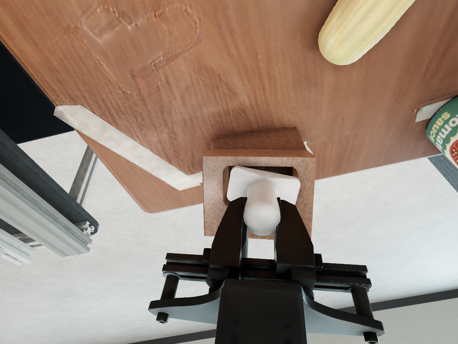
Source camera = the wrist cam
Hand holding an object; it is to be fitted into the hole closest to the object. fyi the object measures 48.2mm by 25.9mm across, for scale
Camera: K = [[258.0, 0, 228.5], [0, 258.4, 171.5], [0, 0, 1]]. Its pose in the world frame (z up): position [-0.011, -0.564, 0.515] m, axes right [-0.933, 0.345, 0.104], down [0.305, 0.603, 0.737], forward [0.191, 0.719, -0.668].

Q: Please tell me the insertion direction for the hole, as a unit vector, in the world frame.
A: [0.00, 0.63, -0.78]
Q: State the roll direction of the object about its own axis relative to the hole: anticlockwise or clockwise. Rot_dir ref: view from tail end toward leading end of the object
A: Clockwise
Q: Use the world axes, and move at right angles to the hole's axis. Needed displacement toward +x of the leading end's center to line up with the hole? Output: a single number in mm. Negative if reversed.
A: 2.3
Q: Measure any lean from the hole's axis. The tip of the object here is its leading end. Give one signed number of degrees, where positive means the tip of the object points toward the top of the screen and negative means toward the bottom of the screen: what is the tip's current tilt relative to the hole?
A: 5
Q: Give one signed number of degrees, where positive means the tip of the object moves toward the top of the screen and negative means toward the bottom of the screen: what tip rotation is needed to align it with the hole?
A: -5
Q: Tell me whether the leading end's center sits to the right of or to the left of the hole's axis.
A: Right
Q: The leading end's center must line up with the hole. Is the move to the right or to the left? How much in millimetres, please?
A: 2.5 mm left
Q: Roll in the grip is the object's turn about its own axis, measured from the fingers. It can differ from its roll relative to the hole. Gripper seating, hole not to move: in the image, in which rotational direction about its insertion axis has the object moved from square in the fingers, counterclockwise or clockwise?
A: Clockwise
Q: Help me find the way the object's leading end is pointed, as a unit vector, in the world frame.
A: [-0.03, 0.56, -0.83]
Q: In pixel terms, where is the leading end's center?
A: [262, 188]
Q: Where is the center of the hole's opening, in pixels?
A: [259, 187]
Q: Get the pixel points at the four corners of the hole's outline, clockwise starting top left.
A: [222, 165], [298, 166], [296, 209], [223, 206]
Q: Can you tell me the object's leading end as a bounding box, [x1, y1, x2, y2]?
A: [226, 164, 301, 211]
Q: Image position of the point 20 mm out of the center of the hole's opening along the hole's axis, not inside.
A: [258, 195]
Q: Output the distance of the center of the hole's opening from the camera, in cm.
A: 18.7 cm
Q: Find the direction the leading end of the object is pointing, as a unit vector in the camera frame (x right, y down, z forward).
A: [0.13, -0.28, 0.95]
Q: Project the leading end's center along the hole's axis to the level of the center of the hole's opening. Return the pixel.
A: [262, 187]
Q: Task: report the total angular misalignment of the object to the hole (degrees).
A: 5
